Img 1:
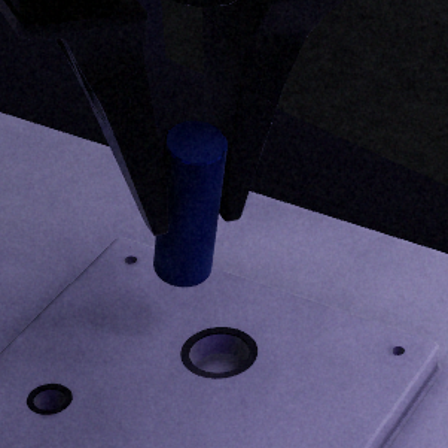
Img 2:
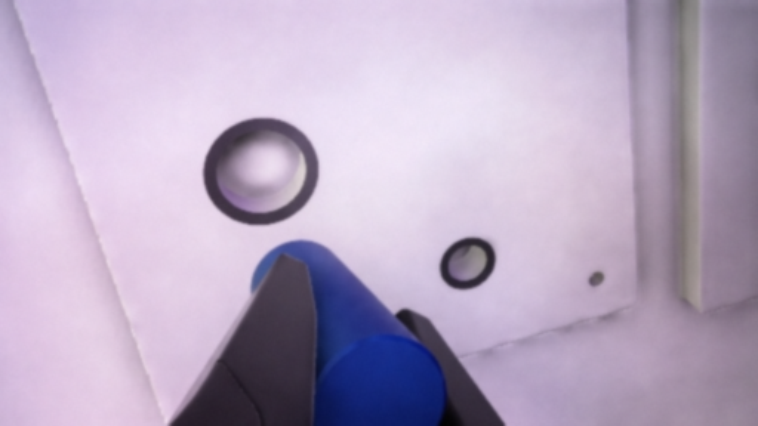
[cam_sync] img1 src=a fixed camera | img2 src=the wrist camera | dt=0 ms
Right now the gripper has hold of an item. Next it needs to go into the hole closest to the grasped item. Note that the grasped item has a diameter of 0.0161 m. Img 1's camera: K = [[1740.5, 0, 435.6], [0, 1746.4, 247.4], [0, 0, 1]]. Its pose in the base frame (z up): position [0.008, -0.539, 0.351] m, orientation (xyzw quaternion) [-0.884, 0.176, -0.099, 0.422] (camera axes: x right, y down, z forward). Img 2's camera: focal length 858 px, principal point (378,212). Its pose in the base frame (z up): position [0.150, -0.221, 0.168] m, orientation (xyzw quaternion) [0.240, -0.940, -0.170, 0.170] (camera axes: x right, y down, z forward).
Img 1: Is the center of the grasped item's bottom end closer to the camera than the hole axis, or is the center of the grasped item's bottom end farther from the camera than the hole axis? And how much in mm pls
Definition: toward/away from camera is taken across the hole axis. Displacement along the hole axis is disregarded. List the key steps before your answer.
Img 1: leading end at (182,266), hole at (219,352)
Img 2: leading end at (298,286), hole at (261,173)
Let g be the gap along the axis, d the offset away from img 1's camera, and s the offset to the right in img 1
s ≈ -8.4 mm
In img 1 it looks 24.5 mm out along the axis: 0.74 g + 0.67 d + 0.01 s = 24.5
In img 2 it looks -0.1 mm across the axis (right is positive): -0.86 d - 0.51 s = -0.1
Solving: g = 28.6 mm, d = 5.1 mm
Answer: farther, 5.1 mm

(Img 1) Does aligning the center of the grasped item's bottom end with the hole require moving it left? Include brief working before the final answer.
Leading end at (182,266), hole at (219,352)
Gap along the axis ≈ 28.5 mm
Pushed straight in, it lands at (188,343)
Its miss has a component of 29.6 px left
Scale that way ≈ 3.52 px/mm
Offset = 29.6 / 3.52 = 8.4 mm
Answer: no

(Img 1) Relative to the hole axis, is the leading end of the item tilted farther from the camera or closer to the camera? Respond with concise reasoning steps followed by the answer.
Leading end at (182,266)
30 mm back along its center line: (190,192)
If it were straight, that would be at (175,178)
The difference has a component of 12.4 px closer to the camera
At about 2.24 px/mm, that's 12.4 / 2.24 = 5.5 mm
Its back end leans asin(5.5 / 30) = 11° that way, so its leading end points farther from the camera
Answer: farther

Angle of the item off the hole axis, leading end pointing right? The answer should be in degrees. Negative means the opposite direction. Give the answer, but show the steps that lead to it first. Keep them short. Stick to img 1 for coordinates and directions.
Leading end at (182,266)
30 mm back along its center line: (190,192)
If it were straight, that would be at (175,178)
The difference has a component of 14.1 px right
At about 3.8 px/mm, that's 14.1 / 3.8 = 3.7 mm
Its back end leans asin(3.7 / 30) = 7° that way, so its leading end points left
Answer: -7
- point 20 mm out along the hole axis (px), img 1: (215,298)
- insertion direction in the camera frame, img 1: [-0.03, 0.78, 0.62]
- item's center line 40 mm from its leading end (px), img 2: (360,374)
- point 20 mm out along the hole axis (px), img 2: (275,215)
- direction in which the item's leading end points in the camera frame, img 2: [-0.28, -0.19, 0.94]
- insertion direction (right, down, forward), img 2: [-0.24, -0.40, 0.88]
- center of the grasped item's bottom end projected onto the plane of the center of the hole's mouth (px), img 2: (276,217)

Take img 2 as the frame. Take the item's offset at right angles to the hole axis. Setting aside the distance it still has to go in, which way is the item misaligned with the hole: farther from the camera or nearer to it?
Farther

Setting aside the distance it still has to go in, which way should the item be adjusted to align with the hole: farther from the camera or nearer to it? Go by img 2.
Nearer
